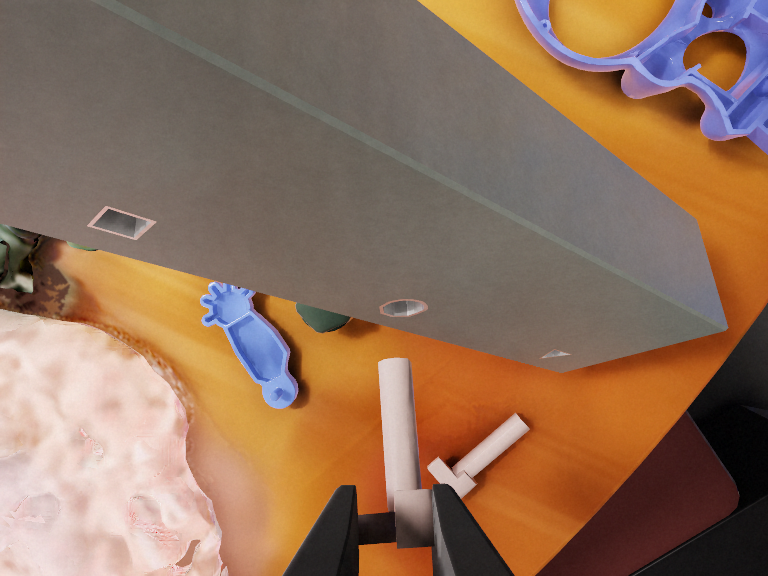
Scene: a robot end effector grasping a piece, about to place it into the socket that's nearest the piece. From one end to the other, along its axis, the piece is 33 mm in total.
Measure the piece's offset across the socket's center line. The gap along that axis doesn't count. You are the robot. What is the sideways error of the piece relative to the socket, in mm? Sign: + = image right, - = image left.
-2.3 mm
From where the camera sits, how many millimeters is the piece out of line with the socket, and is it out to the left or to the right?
2.3 mm, to the left
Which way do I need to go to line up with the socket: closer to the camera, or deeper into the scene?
Closer to the camera.
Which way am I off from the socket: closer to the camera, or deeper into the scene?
Deeper into the scene.
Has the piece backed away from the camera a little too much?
Yes
